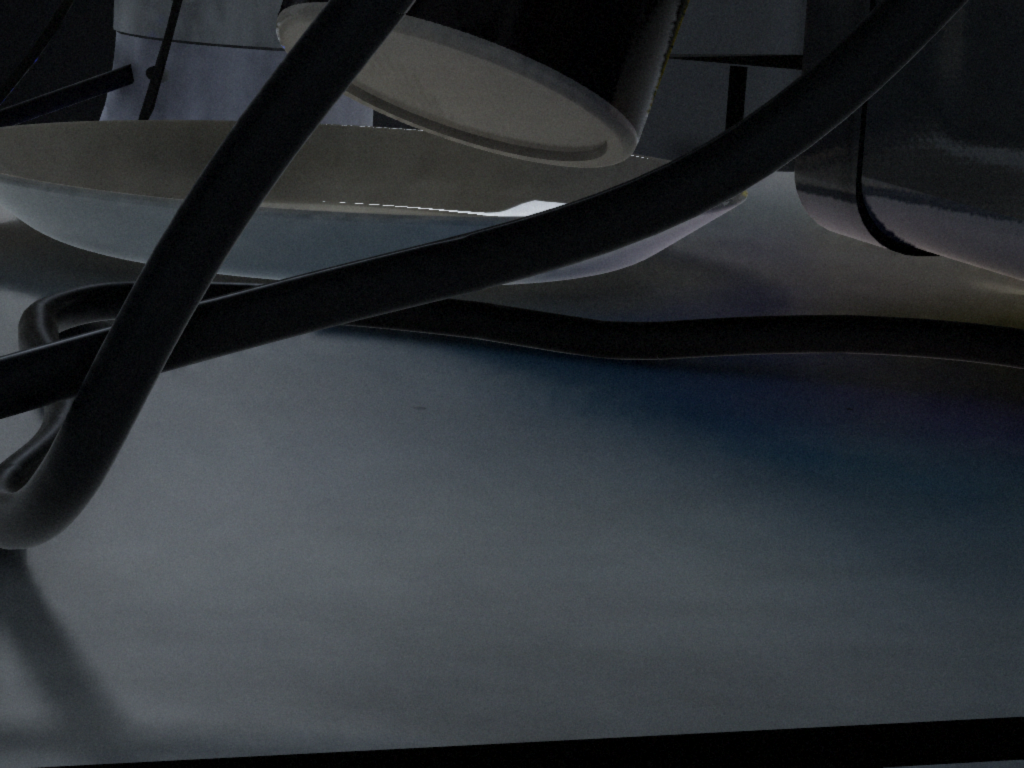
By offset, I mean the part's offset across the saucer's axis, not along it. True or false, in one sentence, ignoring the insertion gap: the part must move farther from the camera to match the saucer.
True, it must move farther from the camera.
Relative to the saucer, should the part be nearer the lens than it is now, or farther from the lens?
Farther
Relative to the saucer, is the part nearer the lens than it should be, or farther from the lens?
Nearer
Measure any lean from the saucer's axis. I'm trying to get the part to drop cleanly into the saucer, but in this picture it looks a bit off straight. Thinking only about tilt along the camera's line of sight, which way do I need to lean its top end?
Toward the camera
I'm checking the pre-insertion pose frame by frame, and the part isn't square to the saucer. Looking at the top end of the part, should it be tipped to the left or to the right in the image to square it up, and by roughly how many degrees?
To the left, about 16°
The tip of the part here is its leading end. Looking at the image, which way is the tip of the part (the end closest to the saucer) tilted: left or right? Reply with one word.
left
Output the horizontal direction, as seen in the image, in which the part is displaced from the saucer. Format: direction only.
right
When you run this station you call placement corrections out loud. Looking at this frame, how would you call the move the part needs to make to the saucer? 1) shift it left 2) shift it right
1
